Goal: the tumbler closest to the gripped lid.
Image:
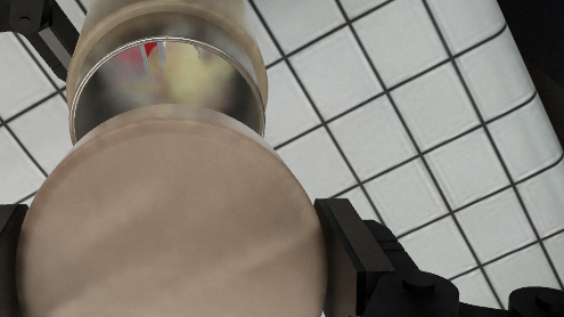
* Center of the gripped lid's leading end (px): (172, 236)
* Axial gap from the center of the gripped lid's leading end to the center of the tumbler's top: 40.0 mm
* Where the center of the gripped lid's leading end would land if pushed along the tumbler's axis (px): (171, 150)
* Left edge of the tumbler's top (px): (67, 127)
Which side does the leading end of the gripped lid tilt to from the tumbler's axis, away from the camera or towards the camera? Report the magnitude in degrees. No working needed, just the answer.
Away, 20°
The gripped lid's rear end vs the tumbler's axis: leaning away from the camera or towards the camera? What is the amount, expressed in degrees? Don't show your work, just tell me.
Towards, 20°
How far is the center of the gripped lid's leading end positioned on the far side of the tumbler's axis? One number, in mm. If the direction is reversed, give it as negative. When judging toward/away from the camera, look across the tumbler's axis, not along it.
7.5
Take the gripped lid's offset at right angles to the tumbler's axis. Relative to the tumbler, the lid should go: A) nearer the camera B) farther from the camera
A
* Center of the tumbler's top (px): (167, 127)
